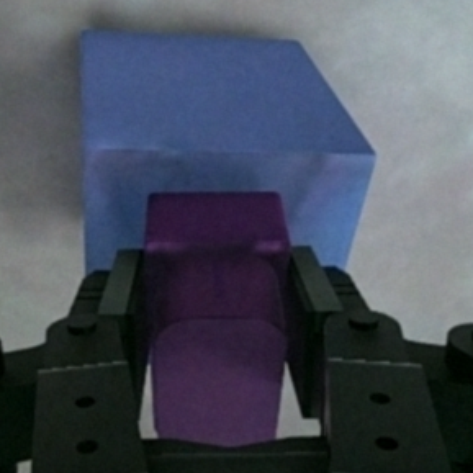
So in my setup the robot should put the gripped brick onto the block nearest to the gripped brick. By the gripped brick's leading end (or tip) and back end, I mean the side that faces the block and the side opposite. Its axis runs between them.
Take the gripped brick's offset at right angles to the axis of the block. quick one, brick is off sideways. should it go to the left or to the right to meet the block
to the right
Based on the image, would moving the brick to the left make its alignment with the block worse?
Yes
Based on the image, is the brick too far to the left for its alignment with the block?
Yes
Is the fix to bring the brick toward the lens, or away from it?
Toward the lens, 3 mm.
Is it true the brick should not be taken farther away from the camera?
Yes
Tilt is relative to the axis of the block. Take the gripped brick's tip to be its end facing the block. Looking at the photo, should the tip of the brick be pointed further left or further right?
It should be pointed further left.
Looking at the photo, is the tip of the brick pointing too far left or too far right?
It's pointing too far right.
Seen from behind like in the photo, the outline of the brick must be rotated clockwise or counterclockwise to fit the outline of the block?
clockwise
